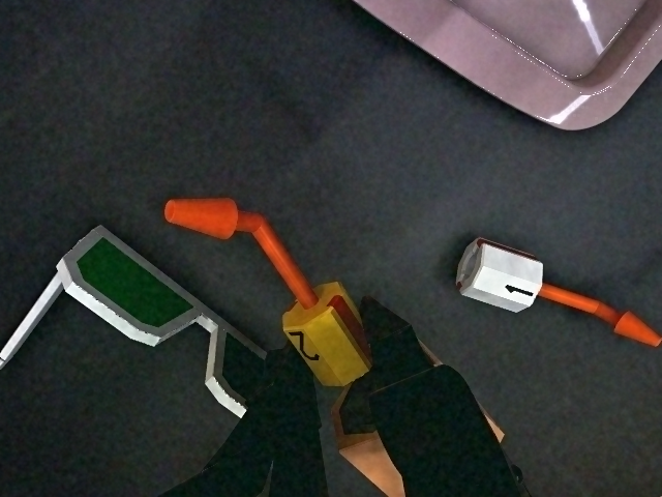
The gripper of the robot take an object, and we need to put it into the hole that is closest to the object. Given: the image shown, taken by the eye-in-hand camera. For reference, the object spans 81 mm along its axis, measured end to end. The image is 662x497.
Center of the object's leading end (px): [350, 361]

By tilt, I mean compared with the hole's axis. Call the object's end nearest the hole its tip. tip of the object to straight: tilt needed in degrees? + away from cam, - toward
-7°
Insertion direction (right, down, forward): [0.68, 0.70, 0.22]
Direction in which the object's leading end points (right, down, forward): [0.51, 0.80, 0.31]

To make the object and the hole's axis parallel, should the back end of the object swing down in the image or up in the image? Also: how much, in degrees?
Down, 10°

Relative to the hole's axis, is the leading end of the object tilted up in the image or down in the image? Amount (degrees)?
Down, 10°
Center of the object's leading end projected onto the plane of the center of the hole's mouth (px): [376, 386]
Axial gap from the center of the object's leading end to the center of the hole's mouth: 13.9 mm
